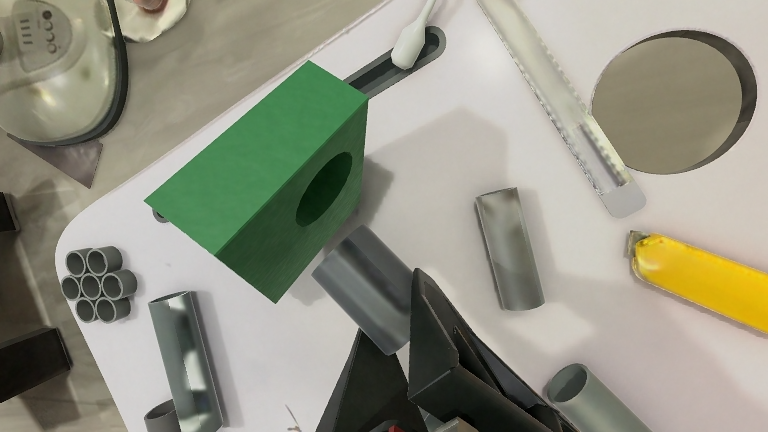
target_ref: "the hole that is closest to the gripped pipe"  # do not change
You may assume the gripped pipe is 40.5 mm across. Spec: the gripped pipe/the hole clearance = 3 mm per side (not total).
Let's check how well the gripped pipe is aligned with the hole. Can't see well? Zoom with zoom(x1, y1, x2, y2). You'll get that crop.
zoom(130, 0, 450, 320)
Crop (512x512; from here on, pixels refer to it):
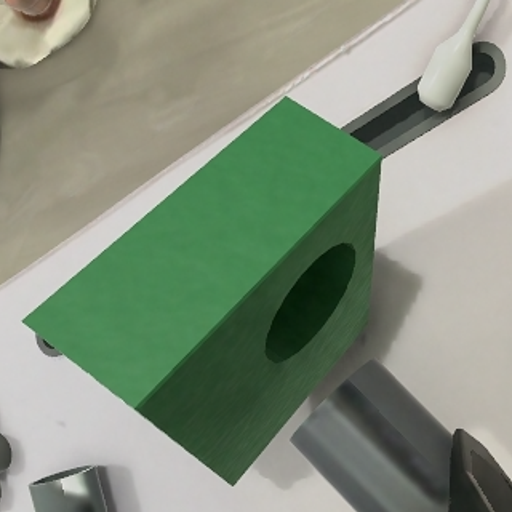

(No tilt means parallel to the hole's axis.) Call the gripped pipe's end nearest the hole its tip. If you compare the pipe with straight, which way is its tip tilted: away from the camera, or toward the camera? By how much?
Toward the camera, 4.9 degrees

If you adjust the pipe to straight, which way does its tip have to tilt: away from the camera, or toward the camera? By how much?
Away from the camera, 4.9 degrees

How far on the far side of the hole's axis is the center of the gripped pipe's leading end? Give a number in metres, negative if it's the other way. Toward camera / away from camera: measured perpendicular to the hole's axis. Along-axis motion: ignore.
0.013

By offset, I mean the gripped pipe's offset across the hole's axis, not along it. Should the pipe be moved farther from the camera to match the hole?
No

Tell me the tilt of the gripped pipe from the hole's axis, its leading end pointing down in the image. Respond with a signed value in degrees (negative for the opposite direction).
-10.2

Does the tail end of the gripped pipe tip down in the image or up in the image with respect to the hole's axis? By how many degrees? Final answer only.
down, 10.2 degrees

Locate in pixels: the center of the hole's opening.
[313, 304]

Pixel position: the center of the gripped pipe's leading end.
[334, 399]

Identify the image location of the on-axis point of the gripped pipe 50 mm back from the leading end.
[437, 505]

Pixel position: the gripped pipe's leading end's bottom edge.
[290, 442]

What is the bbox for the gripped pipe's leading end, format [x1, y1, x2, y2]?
[289, 357, 376, 442]

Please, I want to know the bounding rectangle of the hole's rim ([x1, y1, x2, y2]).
[265, 242, 355, 363]

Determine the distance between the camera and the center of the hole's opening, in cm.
17.9 cm

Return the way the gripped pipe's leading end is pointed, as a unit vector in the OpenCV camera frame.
[-0.71, -0.70, 0.08]

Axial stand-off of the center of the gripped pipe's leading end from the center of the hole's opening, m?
0.022 m

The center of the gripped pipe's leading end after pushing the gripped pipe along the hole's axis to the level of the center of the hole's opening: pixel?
[284, 364]

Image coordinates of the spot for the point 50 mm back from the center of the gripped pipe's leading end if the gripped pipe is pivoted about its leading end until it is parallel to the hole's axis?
[455, 486]

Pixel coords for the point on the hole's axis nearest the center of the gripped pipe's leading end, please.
[366, 340]
